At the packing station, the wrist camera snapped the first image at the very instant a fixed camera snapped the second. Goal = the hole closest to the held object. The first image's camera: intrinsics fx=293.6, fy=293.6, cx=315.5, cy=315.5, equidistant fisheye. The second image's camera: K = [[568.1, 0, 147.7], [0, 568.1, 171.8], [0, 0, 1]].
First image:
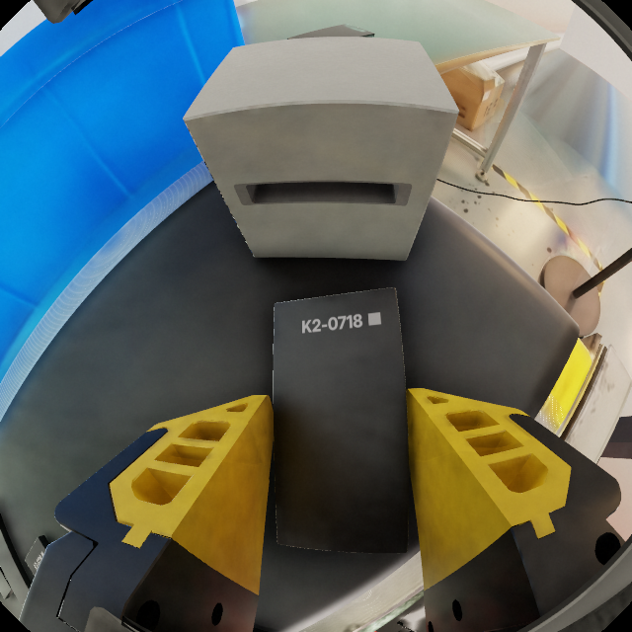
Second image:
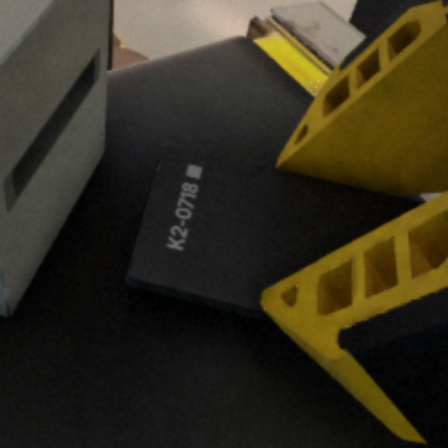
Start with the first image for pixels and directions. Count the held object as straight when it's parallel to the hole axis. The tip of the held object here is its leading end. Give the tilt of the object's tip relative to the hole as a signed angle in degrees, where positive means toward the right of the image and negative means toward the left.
-5°
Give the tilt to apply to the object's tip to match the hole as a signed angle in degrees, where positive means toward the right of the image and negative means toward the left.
+5°
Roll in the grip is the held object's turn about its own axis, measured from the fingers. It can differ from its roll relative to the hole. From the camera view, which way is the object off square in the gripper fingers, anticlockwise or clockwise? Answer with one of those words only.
anticlockwise
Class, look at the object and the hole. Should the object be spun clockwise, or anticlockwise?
clockwise
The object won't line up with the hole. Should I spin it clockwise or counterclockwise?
Spin it 13° clockwise.
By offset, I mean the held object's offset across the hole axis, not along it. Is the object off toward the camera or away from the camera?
away from the camera
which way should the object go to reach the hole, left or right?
left
